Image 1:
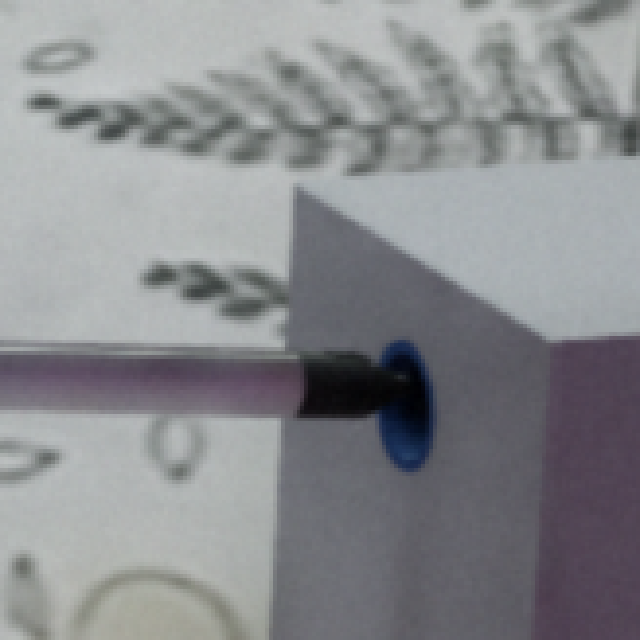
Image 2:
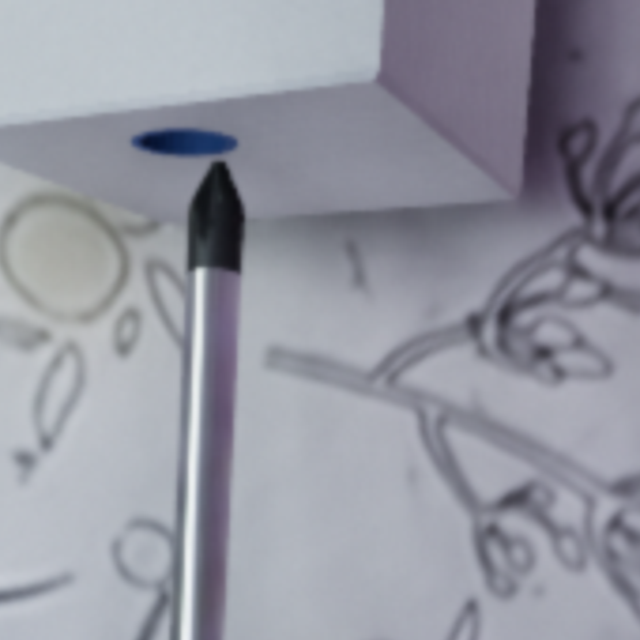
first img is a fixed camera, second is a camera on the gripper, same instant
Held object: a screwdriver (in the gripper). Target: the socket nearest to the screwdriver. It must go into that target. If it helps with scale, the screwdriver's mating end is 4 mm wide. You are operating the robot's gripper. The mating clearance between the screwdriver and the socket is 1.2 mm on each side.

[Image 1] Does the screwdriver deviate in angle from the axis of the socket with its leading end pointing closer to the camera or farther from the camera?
farther
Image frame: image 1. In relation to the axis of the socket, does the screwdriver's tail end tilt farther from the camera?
no
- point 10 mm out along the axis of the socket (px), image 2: x=179, y=285
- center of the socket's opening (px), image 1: x=404, y=406
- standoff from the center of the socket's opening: 2.3 mm
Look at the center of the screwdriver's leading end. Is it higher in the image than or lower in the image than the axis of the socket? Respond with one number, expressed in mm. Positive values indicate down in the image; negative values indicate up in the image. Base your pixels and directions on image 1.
-1.1
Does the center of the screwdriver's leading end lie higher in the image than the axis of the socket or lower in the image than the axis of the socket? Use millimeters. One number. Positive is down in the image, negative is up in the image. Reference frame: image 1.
-1.1
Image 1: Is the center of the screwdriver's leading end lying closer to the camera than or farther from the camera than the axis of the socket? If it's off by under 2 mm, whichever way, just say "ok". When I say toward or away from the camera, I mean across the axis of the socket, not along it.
closer
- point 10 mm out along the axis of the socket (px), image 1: x=252, y=419
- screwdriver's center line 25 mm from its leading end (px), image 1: x=22, y=376
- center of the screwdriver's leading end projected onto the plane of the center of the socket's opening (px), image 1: x=439, y=384
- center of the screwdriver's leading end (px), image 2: x=218, y=163
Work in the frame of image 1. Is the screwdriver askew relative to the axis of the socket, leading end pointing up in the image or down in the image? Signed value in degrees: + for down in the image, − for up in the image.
6
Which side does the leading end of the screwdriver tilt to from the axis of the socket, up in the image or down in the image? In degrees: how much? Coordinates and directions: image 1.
down, 6°
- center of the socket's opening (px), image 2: x=184, y=143
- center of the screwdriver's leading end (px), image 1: x=404, y=387
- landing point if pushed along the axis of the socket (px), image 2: x=220, y=128
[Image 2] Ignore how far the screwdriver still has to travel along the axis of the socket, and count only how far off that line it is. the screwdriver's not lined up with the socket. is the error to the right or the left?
to the right
